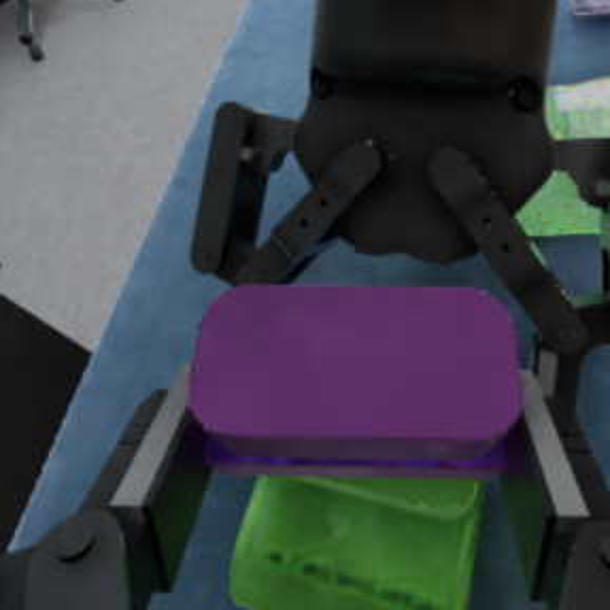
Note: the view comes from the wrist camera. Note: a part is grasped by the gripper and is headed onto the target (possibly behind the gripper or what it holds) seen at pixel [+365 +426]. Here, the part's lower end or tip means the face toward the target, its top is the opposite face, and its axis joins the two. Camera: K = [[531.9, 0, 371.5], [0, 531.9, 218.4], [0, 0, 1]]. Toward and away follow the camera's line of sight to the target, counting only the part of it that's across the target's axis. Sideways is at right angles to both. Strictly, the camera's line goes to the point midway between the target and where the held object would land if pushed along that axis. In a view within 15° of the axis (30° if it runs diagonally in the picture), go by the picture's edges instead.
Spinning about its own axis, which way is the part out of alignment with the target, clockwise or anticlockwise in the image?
It's out anticlockwise.
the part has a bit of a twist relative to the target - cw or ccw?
ccw
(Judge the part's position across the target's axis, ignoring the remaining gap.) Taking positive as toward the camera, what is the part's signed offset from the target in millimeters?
-2.3 mm
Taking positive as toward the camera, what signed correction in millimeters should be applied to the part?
+2.3 mm
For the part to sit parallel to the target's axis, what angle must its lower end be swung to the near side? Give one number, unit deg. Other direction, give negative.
7.2
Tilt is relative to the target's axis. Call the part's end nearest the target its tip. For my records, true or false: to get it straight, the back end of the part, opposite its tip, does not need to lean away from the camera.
False
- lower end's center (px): (359, 408)
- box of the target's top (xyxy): [253, 359, 486, 509]
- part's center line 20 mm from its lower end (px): (357, 387)
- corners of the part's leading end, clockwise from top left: (242, 344), (480, 348), (492, 480), (222, 475)
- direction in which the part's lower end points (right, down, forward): [0.00, 0.53, 0.85]
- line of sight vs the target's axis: 16.6 degrees
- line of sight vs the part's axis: 12.6 degrees
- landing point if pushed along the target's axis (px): (363, 416)
